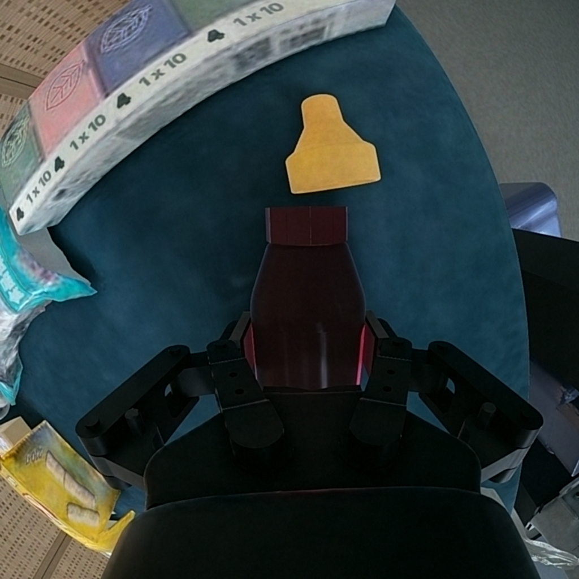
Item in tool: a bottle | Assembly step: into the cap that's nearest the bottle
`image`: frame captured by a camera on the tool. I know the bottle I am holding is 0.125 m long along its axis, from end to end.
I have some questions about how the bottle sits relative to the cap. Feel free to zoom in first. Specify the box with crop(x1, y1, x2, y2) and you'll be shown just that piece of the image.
crop(180, 120, 470, 410)
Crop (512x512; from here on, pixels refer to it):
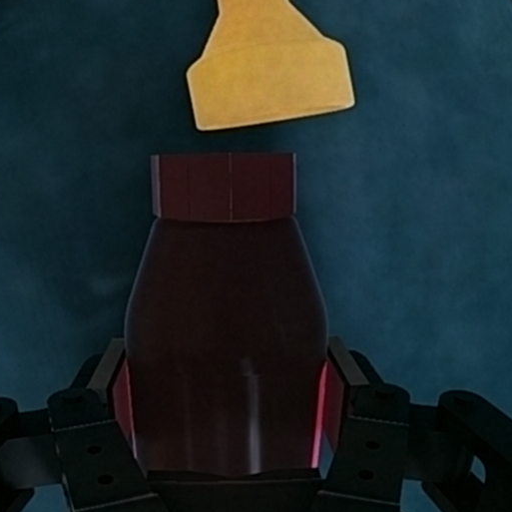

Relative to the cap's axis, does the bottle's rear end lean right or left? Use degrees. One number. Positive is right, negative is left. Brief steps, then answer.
Leading end at (223, 153)
50 mm back along its center line: (226, 337)
If it were straight, that would be at (255, 335)
The difference has a component of 28.7 px left
At about 3.59 px/mm, that's 28.7 / 3.59 = 8.0 mm
Its rear end leans asin(8.0 / 50) = 9° that way, so its leading end points right
Answer: -9

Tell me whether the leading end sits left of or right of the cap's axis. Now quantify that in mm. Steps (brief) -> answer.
Leading end at (223, 153), cap at (276, 116)
Gap along the axis ≈ 7.5 mm
Pushed straight in, it lands at (218, 124)
Its miss has a component of 58.0 px left
Scale that way ≈ 3.81 px/mm
Offset = 58.0 / 3.81 = 15.2 mm
Answer: left, 15.2 mm

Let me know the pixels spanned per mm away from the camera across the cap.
0.3

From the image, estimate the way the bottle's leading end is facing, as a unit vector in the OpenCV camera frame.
[-0.03, -0.96, -0.28]

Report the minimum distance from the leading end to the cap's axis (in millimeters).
17.2 mm
